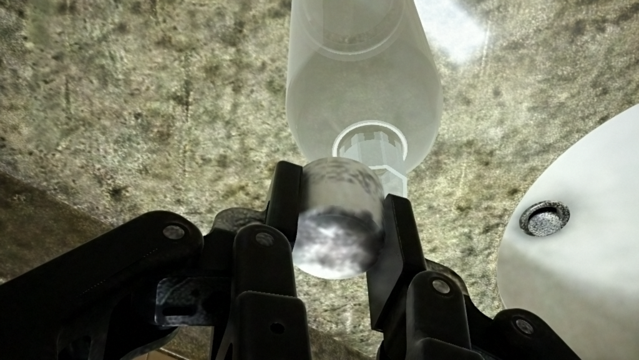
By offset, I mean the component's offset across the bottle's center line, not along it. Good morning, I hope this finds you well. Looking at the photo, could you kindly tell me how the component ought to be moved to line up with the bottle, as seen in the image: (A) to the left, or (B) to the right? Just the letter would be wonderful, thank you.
B

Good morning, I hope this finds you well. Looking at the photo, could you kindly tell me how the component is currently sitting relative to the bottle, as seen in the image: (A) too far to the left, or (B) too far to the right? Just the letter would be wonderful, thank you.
A

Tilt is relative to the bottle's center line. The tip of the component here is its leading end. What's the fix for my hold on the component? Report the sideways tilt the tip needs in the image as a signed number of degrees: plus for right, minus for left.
-4°

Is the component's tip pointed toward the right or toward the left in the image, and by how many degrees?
Toward the right, 4°

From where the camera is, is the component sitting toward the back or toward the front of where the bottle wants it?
front

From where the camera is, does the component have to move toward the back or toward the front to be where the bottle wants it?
back

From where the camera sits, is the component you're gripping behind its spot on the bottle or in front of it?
In front

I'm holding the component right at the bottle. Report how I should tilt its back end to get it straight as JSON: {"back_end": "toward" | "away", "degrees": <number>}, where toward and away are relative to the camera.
{"back_end": "away", "degrees": 2}

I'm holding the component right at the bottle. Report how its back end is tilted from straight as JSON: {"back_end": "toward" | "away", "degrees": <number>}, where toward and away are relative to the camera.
{"back_end": "toward", "degrees": 2}

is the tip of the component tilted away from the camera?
yes
